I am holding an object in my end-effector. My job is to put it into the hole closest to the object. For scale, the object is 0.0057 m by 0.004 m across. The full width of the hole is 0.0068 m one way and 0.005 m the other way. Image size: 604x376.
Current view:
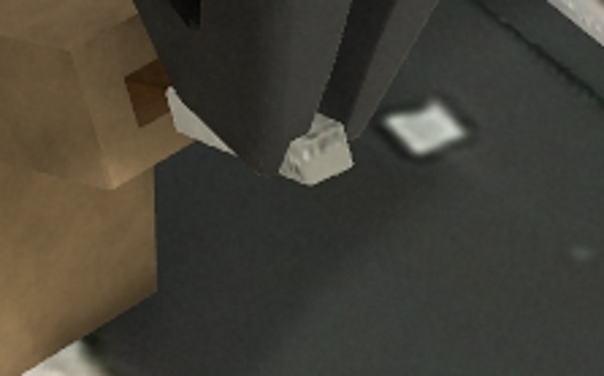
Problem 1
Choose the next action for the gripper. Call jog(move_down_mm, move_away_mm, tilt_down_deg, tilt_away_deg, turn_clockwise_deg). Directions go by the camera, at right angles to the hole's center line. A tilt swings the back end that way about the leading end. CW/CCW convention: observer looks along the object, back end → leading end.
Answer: jog(-0.2, -0.2, -6, 7, -1)

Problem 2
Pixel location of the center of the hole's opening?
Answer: (160, 86)

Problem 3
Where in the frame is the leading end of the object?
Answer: (196, 97)

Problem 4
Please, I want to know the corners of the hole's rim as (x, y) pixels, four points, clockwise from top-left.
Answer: (123, 77), (181, 44), (197, 95), (139, 129)

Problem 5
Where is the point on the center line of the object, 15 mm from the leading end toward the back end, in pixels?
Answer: (285, 138)

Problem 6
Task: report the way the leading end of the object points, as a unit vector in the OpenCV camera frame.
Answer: [-0.53, -0.28, 0.80]

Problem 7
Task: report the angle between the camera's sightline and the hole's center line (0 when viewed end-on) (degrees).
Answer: 38

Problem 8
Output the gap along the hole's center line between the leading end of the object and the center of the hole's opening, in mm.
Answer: 4.9

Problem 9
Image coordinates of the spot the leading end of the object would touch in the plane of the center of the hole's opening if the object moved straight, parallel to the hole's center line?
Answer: (162, 89)

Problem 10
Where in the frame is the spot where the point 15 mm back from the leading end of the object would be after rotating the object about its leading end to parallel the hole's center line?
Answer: (306, 123)

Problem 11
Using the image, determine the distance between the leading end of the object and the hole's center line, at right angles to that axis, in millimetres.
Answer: 0.3
